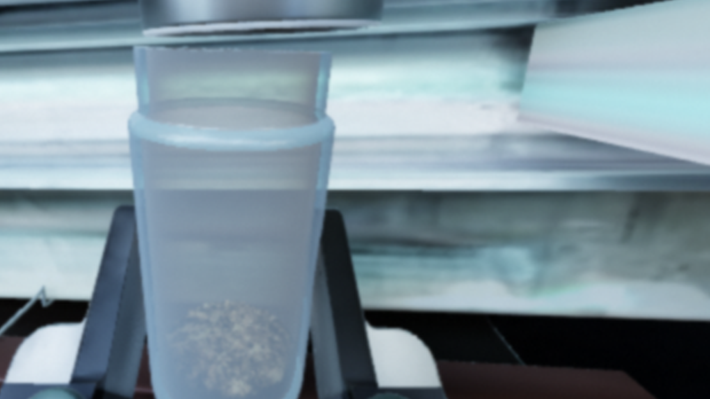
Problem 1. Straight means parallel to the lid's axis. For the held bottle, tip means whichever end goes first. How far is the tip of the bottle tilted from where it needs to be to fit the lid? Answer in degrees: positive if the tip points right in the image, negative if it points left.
+3.5°
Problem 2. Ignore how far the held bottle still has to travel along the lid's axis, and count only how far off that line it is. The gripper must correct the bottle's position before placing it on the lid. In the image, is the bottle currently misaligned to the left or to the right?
To the left
